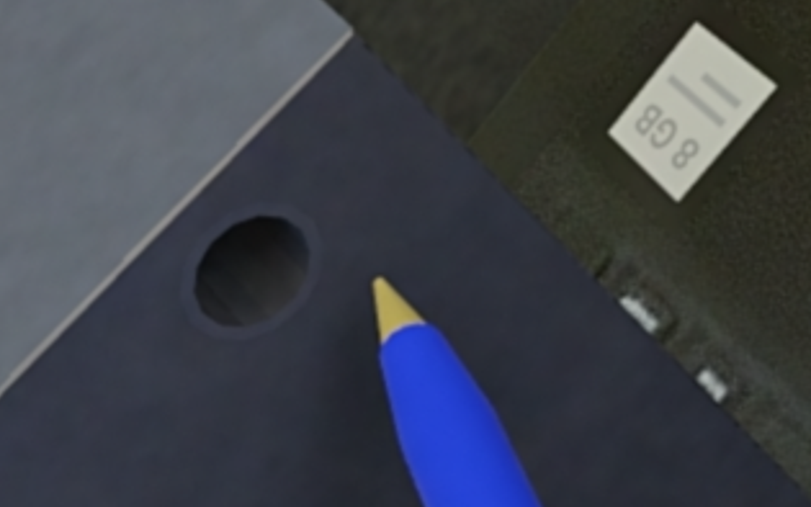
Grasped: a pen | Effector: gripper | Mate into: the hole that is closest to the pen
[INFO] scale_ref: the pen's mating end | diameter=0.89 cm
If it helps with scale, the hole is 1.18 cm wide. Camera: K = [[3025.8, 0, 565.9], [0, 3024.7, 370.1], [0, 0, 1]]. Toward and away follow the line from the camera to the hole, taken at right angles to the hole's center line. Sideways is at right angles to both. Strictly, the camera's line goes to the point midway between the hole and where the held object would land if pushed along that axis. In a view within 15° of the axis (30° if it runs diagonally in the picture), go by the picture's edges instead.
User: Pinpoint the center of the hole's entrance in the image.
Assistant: (252, 271)
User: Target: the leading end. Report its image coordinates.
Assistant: (379, 282)
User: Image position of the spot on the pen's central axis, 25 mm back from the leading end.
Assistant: (456, 456)
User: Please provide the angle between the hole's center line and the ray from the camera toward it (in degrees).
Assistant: 40 deg
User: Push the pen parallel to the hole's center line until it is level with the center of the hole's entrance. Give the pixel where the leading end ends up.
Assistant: (327, 228)
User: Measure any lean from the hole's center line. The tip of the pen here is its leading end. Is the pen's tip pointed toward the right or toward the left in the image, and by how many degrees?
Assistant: Toward the right, 13°
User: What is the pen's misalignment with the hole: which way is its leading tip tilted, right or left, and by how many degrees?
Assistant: Right, 13 degrees
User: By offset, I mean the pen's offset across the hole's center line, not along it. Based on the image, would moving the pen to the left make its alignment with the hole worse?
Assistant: No
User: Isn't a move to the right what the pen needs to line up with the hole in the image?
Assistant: No
